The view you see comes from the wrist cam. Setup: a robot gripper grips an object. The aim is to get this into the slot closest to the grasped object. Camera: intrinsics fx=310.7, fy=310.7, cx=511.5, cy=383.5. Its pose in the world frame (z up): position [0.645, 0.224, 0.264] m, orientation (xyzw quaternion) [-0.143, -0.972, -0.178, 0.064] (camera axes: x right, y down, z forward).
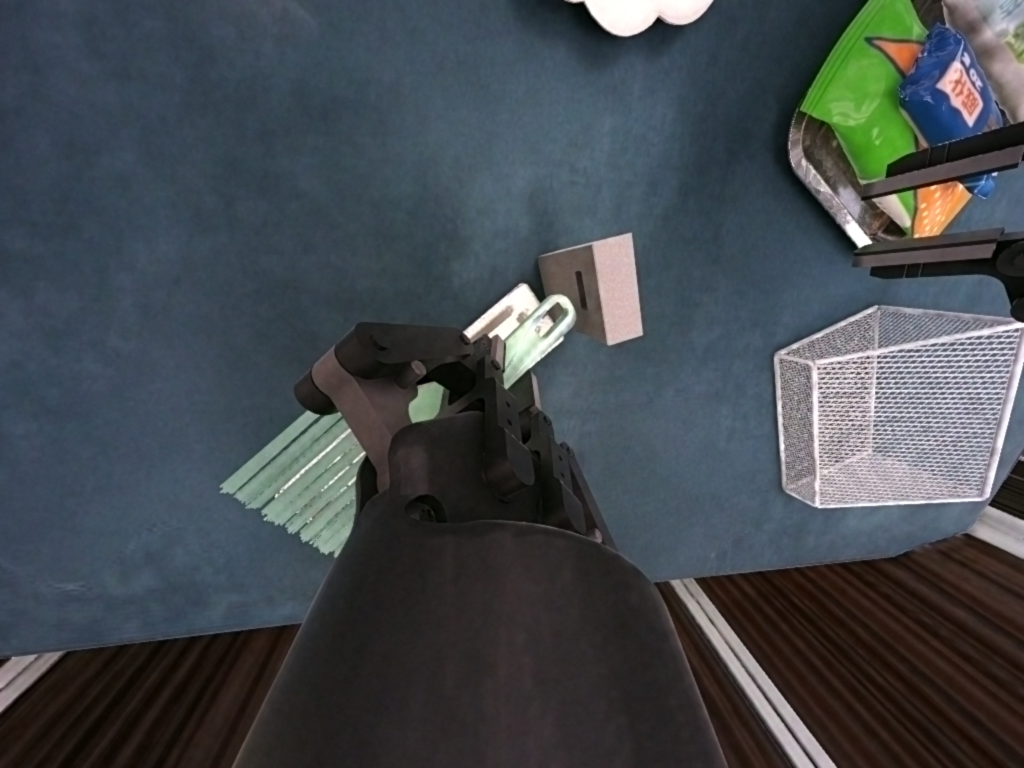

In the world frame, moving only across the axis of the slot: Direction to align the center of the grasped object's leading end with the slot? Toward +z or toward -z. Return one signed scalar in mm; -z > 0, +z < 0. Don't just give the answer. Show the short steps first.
Move toward the bottom of the picture ≈ -4.4 mm, along [0.00, 0.99, 0.17]
Move away from the viewer ≈ 0.9 mm, along [0.00, 0.17, -0.99]
z: -4.4 × 0.17 + 0.9 × -0.99 = -1.6 mm
Answer: 1.6

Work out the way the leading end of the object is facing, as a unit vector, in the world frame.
[-0.90, -0.42, -0.14]

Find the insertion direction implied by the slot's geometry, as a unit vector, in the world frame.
[-1.00, 0.00, 0.00]

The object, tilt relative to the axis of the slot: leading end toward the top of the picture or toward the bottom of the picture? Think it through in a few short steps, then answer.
Leading end at (568, 302)
50 mm back along its center line: (506, 361)
If it were straight, that would be at (486, 327)
The difference has a component of 38.3 px toward the bottom of the picture
At about 1.75 px/mm, that's 38.3 / 1.75 = 21.9 mm
Its back end leans asin(21.9 / 50) = 26° that way, so its leading end points toward the top of the picture
Answer: up

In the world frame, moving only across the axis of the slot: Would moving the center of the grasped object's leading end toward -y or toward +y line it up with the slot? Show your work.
Move toward the bottom of the picture ≈ -4.4 mm, along [0.00, 0.99, 0.17]
Move away from the viewer ≈ 0.9 mm, along [0.00, 0.17, -0.99]
y: -4.4 × 0.99 + 0.9 × 0.17 = -4.2 mm
Answer: -y

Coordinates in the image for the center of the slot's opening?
(581, 291)

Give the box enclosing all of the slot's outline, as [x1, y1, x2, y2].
[574, 270, 588, 311]

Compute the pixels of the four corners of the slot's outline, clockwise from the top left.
(574, 271), (581, 270), (588, 311), (581, 309)

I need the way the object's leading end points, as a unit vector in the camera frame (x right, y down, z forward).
[0.72, -0.69, 0.05]

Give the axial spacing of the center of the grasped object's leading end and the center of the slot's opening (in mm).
9.4 mm

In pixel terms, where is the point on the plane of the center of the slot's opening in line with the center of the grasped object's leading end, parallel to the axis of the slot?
(583, 298)

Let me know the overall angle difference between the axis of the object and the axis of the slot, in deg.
26°
